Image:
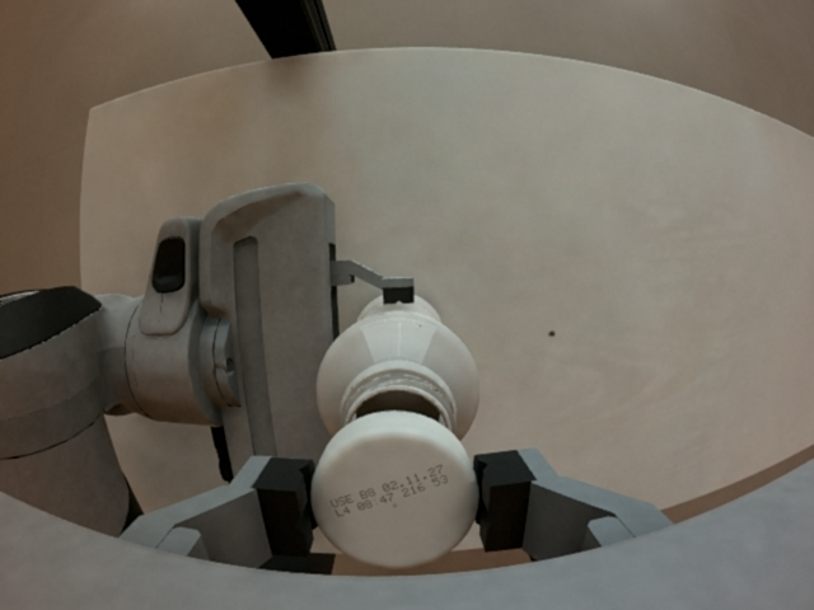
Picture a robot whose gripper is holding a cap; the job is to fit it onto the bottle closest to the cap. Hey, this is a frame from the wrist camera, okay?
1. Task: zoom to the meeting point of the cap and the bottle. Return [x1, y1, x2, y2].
[240, 310, 540, 610]
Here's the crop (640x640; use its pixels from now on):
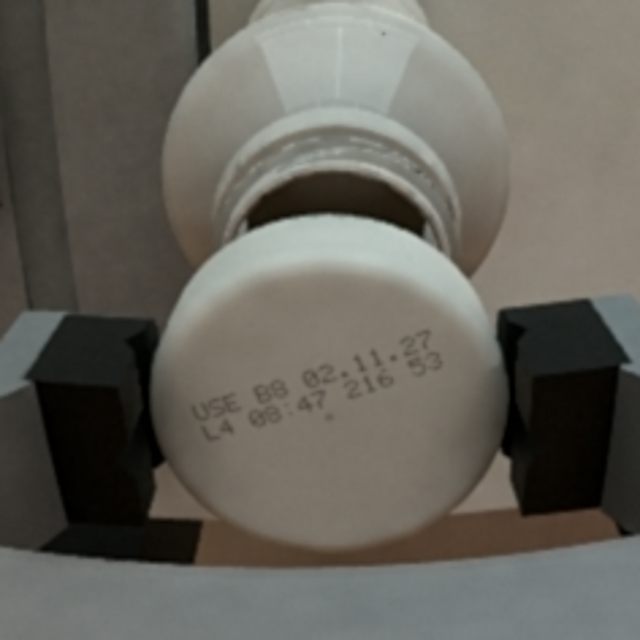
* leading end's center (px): (329, 368)
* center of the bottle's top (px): (335, 271)
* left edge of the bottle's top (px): (218, 267)
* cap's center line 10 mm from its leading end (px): (329, 408)
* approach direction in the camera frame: [-0.02, -0.10, 1.00]
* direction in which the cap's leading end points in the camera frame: [-0.02, 0.00, 1.00]
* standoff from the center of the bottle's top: 23.3 mm
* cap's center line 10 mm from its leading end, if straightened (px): (328, 416)
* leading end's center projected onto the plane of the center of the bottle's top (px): (331, 283)
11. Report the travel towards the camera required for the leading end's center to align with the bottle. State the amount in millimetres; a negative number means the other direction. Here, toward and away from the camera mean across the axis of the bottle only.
1.9
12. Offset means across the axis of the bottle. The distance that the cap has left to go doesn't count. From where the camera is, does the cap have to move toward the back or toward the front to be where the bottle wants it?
front
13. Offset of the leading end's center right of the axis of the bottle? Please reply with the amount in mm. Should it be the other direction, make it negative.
-0.5
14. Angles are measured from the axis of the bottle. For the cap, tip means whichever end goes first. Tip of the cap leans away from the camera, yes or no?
Yes
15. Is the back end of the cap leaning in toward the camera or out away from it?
toward
